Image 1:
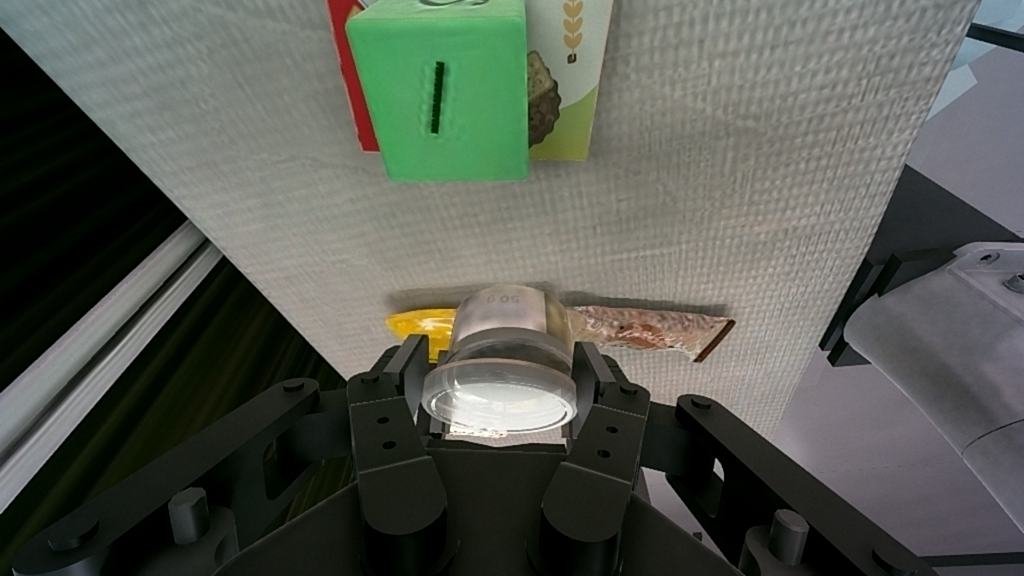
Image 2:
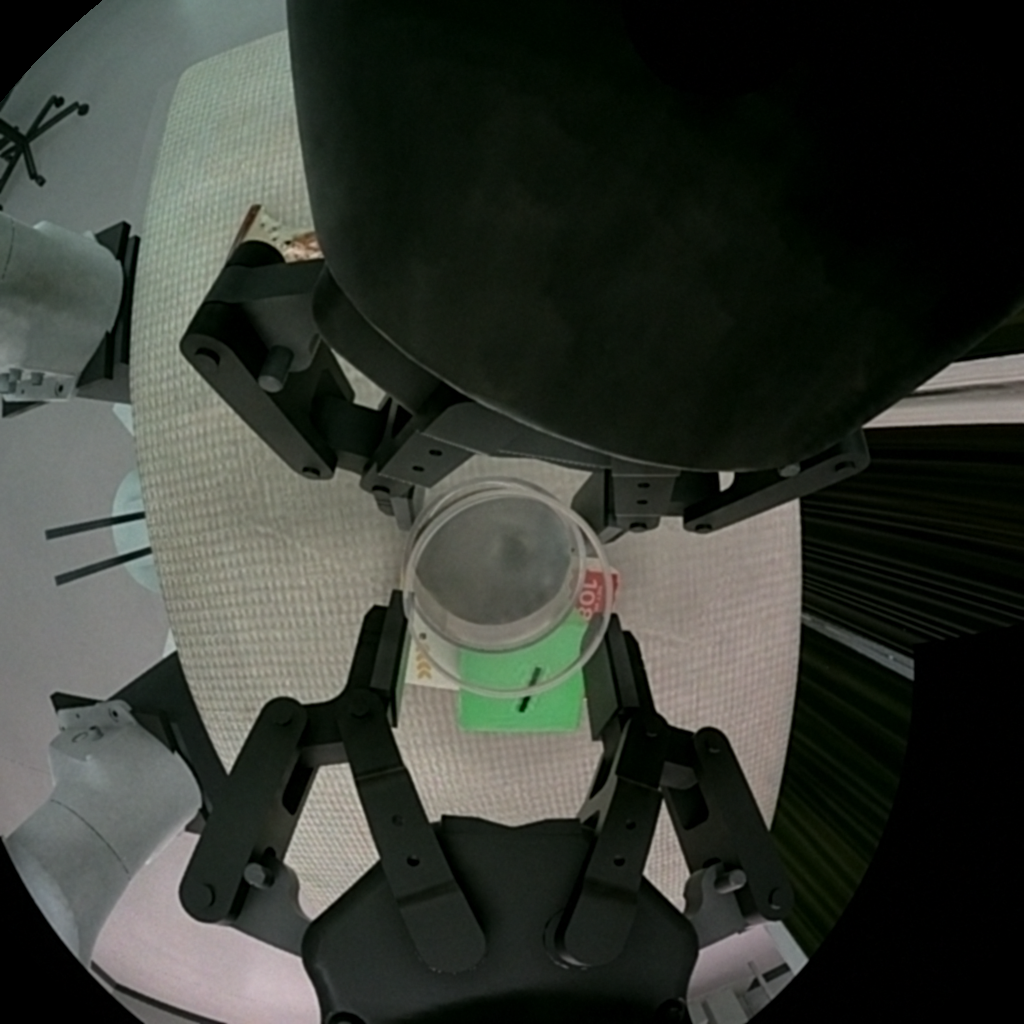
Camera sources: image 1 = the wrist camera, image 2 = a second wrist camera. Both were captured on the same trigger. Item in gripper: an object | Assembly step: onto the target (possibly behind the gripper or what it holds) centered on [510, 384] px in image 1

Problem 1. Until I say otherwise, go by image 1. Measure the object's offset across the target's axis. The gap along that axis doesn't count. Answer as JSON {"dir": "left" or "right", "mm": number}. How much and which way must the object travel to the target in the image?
{"dir": "right", "mm": 4}
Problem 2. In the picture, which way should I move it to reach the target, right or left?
right
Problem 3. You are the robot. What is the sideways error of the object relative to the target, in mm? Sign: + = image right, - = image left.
-4 mm
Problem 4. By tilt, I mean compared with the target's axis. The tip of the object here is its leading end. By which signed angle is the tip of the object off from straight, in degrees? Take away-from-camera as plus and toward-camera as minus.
-10°
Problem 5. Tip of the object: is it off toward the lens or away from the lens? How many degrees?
Toward the lens, 10°
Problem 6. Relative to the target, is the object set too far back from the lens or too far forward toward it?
Too far forward toward the lens, 5 mm.
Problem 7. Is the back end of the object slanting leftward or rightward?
It slants leftward.
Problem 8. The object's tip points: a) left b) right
b
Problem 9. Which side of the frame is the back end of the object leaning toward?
Left
